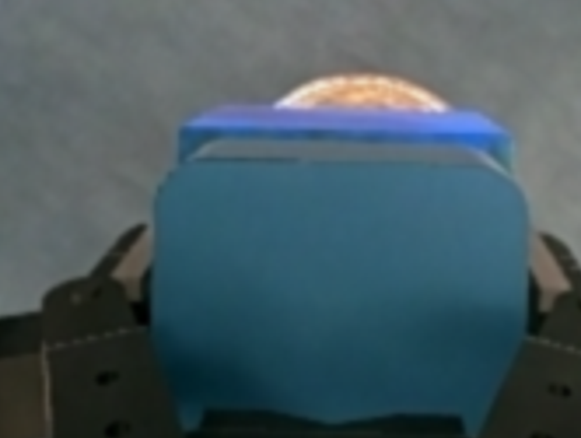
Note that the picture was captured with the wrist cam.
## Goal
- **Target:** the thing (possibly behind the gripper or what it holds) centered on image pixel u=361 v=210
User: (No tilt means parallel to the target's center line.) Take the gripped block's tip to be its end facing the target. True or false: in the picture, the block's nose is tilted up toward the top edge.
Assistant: True

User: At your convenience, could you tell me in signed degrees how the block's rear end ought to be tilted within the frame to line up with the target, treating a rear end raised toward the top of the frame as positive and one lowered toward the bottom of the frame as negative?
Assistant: +7°

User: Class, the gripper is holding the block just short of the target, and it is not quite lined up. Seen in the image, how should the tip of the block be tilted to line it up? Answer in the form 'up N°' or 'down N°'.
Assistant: down 7°

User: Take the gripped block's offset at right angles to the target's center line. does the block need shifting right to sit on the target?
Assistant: yes
